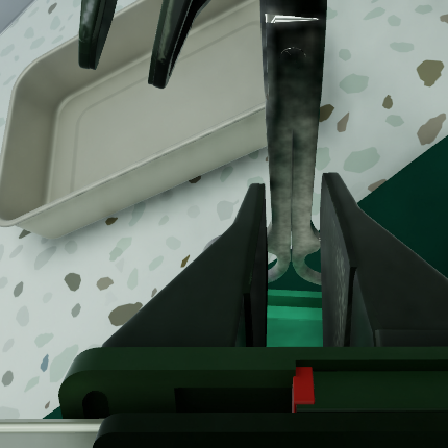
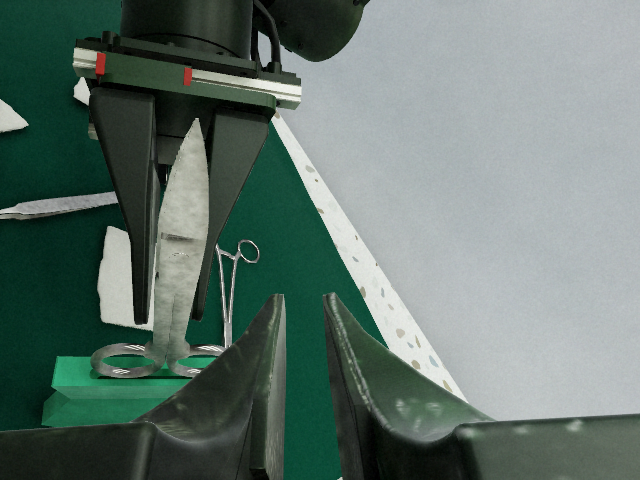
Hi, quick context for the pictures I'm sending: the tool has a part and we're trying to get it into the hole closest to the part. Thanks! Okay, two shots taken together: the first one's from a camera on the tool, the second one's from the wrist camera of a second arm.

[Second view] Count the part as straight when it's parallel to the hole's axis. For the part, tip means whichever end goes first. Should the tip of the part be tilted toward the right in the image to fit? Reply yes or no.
yes
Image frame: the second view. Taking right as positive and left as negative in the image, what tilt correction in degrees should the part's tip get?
3°
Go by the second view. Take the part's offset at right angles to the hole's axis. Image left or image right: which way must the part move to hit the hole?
Image left
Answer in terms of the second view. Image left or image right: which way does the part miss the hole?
Image right
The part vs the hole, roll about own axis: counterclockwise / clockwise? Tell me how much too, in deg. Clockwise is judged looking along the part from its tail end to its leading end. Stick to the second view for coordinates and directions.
counterclockwise, 1°
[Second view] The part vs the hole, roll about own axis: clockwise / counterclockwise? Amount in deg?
counterclockwise, 1°
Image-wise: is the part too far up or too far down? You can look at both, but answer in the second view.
Too far down
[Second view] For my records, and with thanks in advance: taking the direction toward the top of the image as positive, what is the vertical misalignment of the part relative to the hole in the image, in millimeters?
-1.4 mm
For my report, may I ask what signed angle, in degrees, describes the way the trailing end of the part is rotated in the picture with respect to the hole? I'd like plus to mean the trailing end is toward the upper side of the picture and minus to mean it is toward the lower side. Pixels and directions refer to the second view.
+11°
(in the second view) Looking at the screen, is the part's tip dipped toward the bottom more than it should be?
Yes
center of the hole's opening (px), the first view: [296, 301]
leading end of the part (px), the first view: [291, 283]
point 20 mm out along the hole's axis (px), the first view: [300, 261]
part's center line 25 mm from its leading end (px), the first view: [291, 240]
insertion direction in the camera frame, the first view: [-0.06, 0.69, 0.72]
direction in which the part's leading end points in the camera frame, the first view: [0.01, 0.55, 0.84]
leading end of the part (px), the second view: [163, 374]
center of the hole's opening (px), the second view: [159, 373]
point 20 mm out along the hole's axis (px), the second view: [157, 365]
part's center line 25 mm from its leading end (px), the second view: [166, 350]
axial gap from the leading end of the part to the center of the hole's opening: 7.4 mm
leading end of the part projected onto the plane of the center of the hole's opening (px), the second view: [164, 377]
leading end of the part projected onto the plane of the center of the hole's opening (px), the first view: [289, 297]
